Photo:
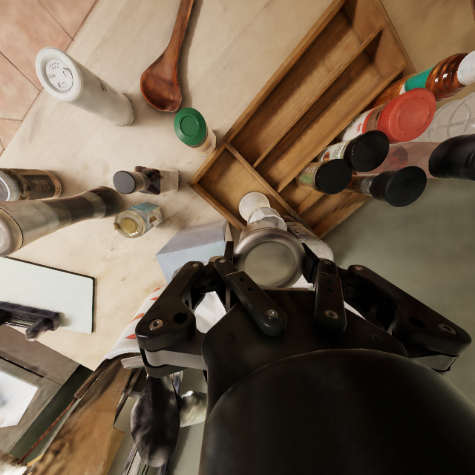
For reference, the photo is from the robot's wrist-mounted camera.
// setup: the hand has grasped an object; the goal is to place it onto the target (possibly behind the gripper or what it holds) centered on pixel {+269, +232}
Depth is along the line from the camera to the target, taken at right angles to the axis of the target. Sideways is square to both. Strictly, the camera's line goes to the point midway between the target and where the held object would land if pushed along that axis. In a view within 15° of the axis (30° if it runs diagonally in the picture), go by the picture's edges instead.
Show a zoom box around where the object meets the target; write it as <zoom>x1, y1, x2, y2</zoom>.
<zoom>220, 200, 320, 300</zoom>
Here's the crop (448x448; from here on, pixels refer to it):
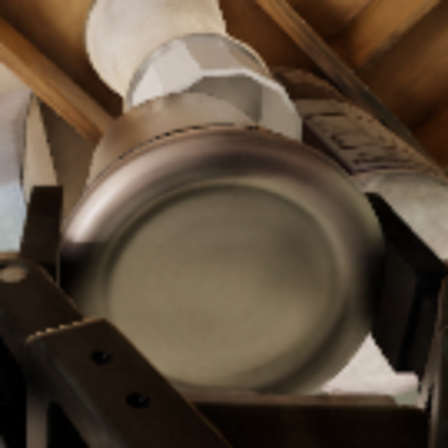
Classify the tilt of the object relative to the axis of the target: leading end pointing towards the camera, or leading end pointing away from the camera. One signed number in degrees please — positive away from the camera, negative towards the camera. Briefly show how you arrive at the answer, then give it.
If it were straight, the object would be seen about 23° from end-on
It's seen about 23° from end-on
Its tail end leans 23 - 23 = 0°
Final answer: 0
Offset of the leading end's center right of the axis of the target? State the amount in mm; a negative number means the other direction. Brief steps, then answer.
Leading end at [180, 178], target at [223, 145]
Gap along the axis ≈ 3.9 mm
Pushed straight on, it lands at [178, 173]
Its miss has a component of 53.6 px left
Scale that way ≈ 3.72 px/mm
Offset = 53.6 / 3.72 = 14.4 mm
Final answer: -14.4
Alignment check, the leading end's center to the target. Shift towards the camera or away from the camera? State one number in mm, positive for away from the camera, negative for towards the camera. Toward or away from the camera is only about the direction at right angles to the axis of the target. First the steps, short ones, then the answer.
Leading end at [180, 178], target at [223, 145]
Gap along the axis ≈ 3.9 mm
Pushed straight on, it lands at [178, 173]
Its miss has a component of 4.4 px away from the camera
Scale that way ≈ 3.4 px/mm
Offset = 4.4 / 3.4 = 1.3 mm
Final answer: -1.3
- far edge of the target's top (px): [255, 209]
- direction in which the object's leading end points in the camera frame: [0.00, -0.35, 0.94]
